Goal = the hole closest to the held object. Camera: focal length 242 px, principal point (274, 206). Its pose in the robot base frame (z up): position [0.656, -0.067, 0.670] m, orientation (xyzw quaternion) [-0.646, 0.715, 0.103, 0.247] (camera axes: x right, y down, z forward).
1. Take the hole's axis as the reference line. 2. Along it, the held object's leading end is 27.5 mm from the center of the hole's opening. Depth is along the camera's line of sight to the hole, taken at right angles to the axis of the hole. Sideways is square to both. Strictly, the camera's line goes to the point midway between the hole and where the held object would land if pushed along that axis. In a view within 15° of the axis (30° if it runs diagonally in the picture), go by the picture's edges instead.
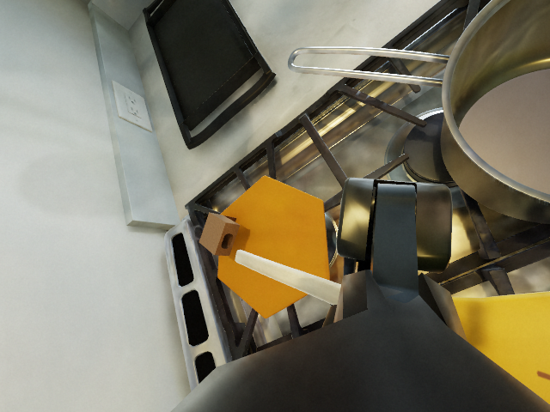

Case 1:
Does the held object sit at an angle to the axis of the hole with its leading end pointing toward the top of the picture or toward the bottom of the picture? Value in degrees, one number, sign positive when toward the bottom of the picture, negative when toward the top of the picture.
8
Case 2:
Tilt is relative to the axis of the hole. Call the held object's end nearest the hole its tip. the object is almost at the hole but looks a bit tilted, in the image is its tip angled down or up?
its tip is angled down.
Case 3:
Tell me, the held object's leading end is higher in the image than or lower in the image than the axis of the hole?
lower
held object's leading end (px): (237, 255)
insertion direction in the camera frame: [-0.66, -0.26, 0.71]
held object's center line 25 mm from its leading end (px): (249, 260)
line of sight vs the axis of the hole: 39°
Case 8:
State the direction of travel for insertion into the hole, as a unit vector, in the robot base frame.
[0.44, 0.87, -0.24]
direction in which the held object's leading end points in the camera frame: [-0.63, -0.04, 0.78]
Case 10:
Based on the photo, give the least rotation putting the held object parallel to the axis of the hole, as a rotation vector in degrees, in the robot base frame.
[5, -6, -11]
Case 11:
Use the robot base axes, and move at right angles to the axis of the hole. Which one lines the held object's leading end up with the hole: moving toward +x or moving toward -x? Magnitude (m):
+x, 0.0064 m
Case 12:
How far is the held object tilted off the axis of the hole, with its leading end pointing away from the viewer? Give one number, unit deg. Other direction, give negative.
11
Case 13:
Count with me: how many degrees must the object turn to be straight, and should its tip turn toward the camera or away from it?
11 degrees, toward the camera.
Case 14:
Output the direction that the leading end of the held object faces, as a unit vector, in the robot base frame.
[0.24, 0.90, -0.36]
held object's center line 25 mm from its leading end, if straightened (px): (250, 264)
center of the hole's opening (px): (227, 241)
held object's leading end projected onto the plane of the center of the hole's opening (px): (225, 246)
